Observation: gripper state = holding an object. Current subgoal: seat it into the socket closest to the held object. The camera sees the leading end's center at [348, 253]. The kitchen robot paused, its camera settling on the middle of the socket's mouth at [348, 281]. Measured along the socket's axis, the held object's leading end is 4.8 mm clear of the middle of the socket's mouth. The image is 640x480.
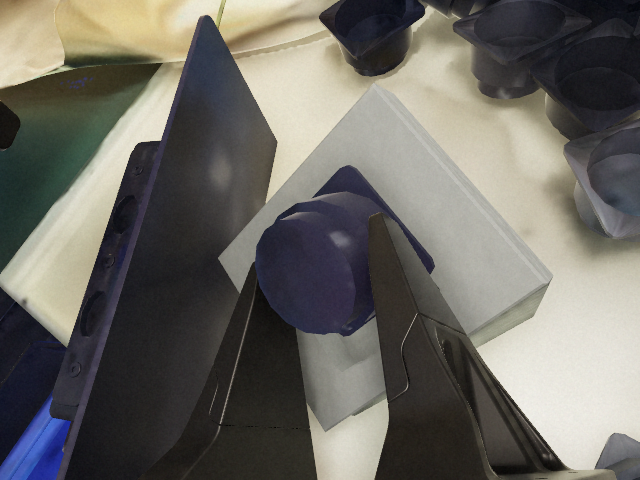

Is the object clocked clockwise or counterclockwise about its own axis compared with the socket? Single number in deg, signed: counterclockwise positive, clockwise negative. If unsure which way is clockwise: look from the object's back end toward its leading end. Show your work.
Across its leading end, its midline runs from [308, 204] to [389, 305]
Matched to the socket, that would run from [307, 204] to [390, 304]
So it's rolled about 1° clockwise
=> -1
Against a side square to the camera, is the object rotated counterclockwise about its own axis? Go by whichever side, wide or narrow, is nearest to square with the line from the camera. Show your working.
Across its leading end, its midline runs from [308, 204] to [389, 305]
Square to the camera, that would run from [317, 196] to [378, 311]
So it's rolled about 12° counterclockwise
=> yes
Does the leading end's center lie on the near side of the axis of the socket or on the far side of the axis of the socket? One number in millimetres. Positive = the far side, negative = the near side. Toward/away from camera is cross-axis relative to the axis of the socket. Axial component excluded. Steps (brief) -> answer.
Leading end at [348, 253], socket at [348, 281]
Gap along the axis ≈ 4.8 mm
Pushed straight in, it lands at [354, 252]
Its miss has a component of 12.9 px to the near side
Scale that way ≈ 2.56 px/mm
Offset = 12.9 / 2.56 = 5.0 mm
=> -5.0
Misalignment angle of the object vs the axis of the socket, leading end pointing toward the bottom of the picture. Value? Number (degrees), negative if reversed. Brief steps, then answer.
Leading end at [348, 253]
20 mm back along its center line: [318, 269]
If it were straight, that would be at [315, 259]
The difference has a component of 10.3 px toward the bottom of the picture
At about 3.42 px/mm, that's 10.3 / 3.42 = 3.0 mm
Its back end leans asin(3.0 / 20) = 9° that way, so its leading end points toward the top of the picture
=> -9
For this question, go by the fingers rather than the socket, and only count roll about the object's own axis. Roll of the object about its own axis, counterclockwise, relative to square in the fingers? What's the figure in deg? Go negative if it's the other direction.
20
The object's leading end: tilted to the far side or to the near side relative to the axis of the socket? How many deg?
0 deg
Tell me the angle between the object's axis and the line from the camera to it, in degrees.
29 deg
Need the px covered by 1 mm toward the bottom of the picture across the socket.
2.9
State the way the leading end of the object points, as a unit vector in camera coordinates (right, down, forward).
[0.49, -0.20, 0.85]
